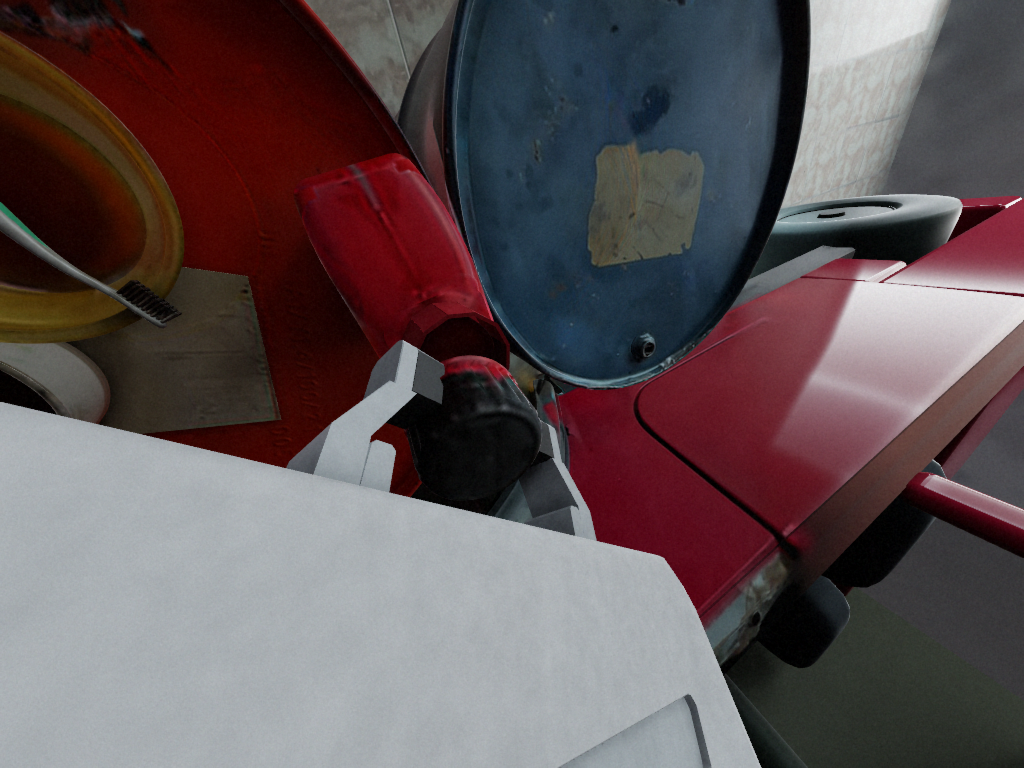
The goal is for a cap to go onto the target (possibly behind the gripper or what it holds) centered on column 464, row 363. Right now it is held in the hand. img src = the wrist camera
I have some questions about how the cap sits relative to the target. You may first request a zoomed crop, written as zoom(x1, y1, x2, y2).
zoom(310, 210, 600, 500)
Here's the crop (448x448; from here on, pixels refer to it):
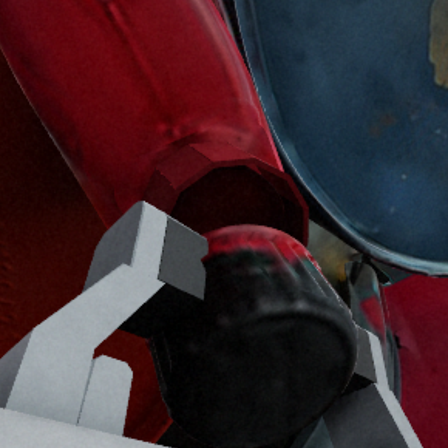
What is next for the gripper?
Swing the cap's back end 4 degrees right and 5 degrees up in the image, pivoting on its leading end. Move the cap 3.2 mm right and 16.3 mm up in the image. Then push it straight on.
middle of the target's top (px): (238, 237)
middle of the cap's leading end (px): (237, 307)
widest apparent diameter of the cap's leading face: 185 px
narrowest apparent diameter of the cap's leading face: 145 px
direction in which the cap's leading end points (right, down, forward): [-0.39, -0.48, 0.79]
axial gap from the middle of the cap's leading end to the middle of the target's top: 4.6 mm
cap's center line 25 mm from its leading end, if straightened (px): (277, 363)
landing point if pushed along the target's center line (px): (231, 299)
